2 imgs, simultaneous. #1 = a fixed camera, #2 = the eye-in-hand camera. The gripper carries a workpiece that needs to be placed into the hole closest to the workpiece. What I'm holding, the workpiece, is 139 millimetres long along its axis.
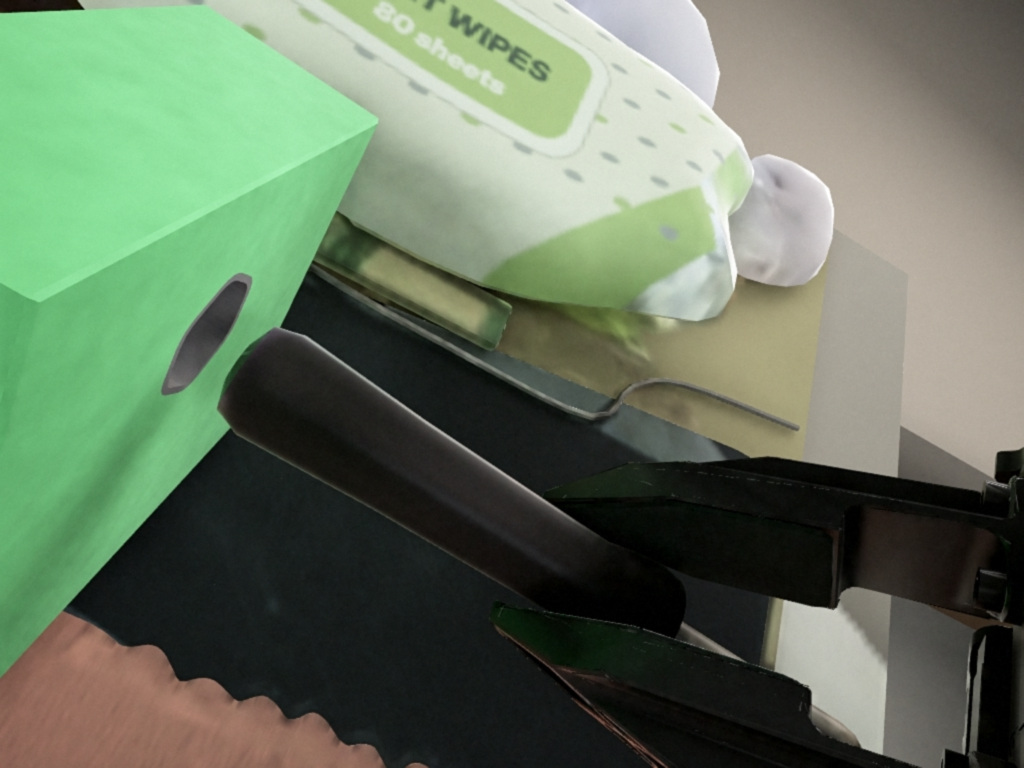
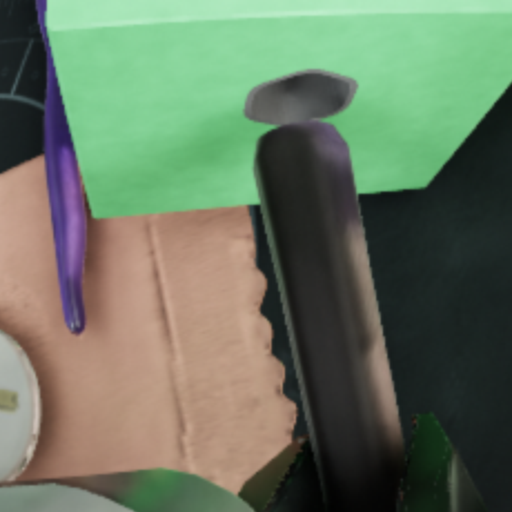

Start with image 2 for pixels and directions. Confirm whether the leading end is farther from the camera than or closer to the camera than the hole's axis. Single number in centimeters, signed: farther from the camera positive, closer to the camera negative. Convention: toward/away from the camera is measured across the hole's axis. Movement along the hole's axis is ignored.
-0.03
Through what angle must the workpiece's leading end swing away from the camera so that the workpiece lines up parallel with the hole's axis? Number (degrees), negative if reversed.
4
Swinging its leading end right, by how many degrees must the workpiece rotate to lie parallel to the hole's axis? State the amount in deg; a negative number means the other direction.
1
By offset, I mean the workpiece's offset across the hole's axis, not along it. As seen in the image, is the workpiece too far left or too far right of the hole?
Too far left
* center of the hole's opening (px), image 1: x=209, y=334
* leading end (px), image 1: x=238, y=362
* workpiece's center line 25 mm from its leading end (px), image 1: x=372, y=446
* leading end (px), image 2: x=294, y=130
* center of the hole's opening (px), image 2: x=300, y=100
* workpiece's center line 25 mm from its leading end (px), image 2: x=319, y=253
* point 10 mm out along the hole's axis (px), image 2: x=308, y=144
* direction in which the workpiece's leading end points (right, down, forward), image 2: [-0.19, -0.94, 0.29]
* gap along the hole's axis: 0.66 cm
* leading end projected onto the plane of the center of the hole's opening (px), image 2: x=289, y=101
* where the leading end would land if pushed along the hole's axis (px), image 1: x=201, y=341
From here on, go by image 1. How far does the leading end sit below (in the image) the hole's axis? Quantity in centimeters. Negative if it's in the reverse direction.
0.16
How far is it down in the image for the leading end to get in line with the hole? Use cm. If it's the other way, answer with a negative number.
-0.16
